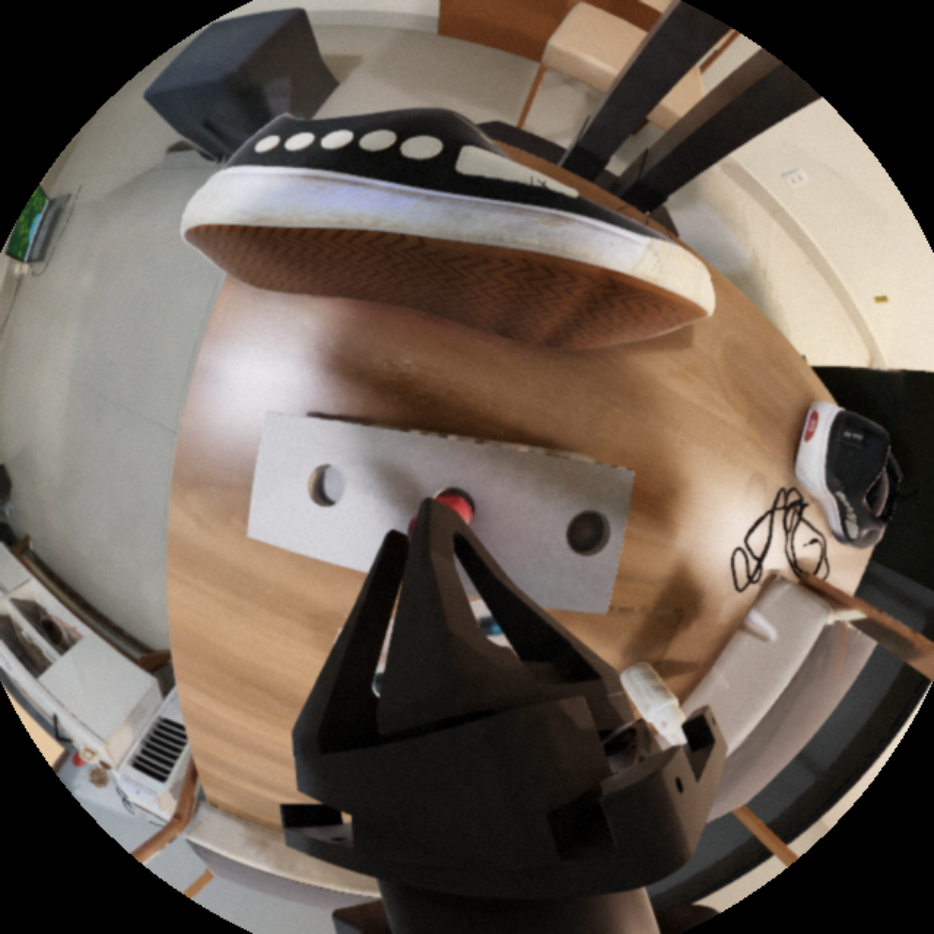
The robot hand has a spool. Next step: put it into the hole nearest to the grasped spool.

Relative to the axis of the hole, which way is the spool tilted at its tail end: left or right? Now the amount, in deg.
Hard to tell from this view: somewhere between 52 deg left and 5 deg right. I'd look again from closer, or from another side.

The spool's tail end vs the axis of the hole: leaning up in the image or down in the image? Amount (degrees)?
Hard to tell from this view: somewhere between 21 deg up and 35 deg down. A closer look or another angle would help.

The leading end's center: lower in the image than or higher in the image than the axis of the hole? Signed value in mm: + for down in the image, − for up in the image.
1.4
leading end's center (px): (451, 514)
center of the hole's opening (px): (451, 510)
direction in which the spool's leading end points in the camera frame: [0.27, -0.20, 0.94]
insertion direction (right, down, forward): [0.08, 0.06, 0.99]

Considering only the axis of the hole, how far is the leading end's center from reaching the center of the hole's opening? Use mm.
Can't tell exactly when looking along the axis: roughly 0 to 10 mm. A look from the side would help.
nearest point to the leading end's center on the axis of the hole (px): (449, 511)
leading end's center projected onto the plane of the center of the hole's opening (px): (453, 513)
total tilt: 19 deg
